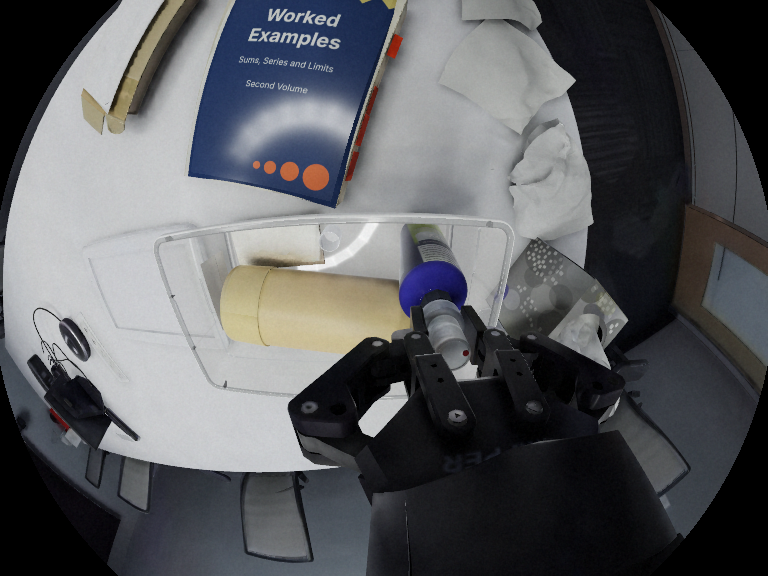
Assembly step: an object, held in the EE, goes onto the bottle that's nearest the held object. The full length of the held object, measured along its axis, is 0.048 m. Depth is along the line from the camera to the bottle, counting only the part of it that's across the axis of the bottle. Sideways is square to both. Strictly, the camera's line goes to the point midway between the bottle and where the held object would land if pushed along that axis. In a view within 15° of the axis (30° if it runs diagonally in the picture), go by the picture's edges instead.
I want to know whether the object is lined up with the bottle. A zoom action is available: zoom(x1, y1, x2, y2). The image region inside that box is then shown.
zoom(360, 260, 500, 400)
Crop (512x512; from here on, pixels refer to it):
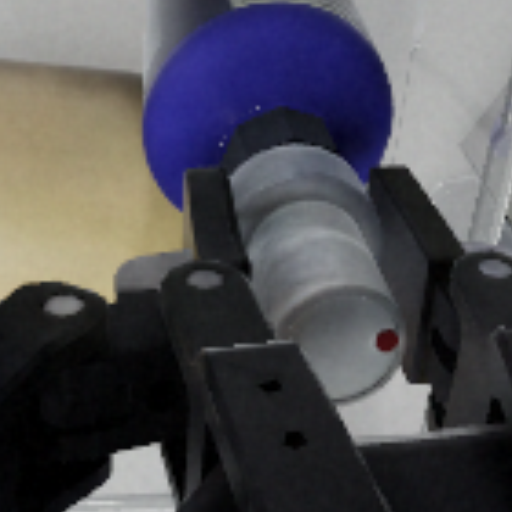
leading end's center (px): [291, 218]
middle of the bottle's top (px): [292, 192]
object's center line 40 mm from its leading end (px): [340, 322]
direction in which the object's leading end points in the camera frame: [0.02, -0.25, 0.97]
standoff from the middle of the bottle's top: 4.7 mm
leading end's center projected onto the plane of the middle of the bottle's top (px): [286, 204]
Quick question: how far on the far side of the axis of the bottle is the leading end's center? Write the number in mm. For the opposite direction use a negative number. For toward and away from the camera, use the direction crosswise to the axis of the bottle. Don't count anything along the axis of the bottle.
1.9
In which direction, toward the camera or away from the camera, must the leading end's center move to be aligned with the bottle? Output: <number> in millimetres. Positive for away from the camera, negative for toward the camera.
-1.9
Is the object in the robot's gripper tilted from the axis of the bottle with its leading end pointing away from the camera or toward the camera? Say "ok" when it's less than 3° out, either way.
away
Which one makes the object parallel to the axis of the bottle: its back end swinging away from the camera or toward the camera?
away
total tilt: 14°
